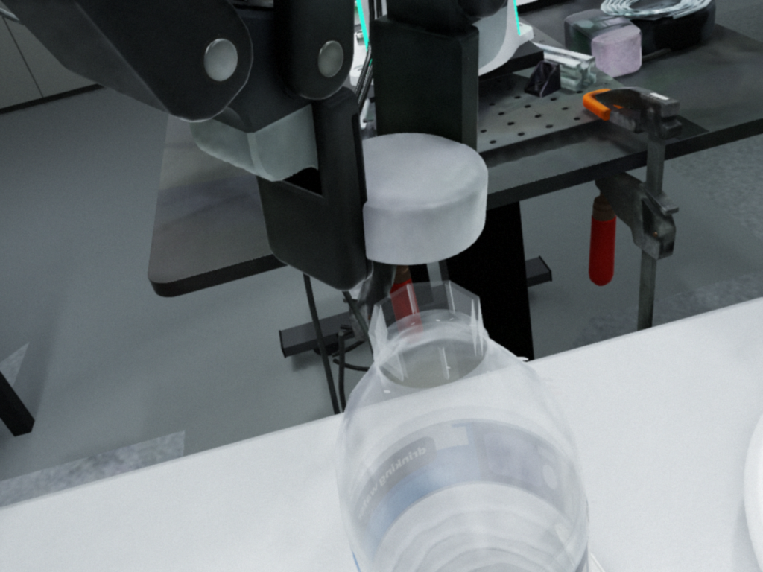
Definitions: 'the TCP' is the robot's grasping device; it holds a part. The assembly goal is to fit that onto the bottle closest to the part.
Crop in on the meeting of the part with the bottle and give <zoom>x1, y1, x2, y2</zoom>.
<zoom>310, 130, 600, 420</zoom>
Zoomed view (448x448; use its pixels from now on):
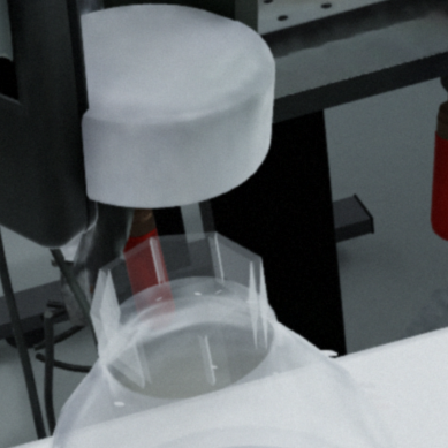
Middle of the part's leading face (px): x=150, y=141
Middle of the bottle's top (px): x=175, y=285
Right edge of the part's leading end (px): x=267, y=132
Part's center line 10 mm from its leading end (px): x=150, y=71
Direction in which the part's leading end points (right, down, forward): [0.03, 0.78, 0.62]
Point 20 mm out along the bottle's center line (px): x=149, y=161

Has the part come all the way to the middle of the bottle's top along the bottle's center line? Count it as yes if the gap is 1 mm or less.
No
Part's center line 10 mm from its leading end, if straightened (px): x=136, y=71
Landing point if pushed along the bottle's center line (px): x=178, y=272

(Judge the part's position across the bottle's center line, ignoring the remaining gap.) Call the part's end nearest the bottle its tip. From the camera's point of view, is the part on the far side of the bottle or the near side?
The far side

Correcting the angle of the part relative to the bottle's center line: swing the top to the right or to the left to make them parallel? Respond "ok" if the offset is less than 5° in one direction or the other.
Left

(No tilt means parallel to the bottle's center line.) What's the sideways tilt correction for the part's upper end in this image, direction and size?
Left, 9.1°

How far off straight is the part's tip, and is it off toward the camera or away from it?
2.9°, away from the camera

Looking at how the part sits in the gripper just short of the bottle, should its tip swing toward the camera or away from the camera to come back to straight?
Its tip should swing 2.9° toward the camera.

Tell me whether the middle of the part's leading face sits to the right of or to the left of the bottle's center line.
Right

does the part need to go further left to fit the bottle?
yes
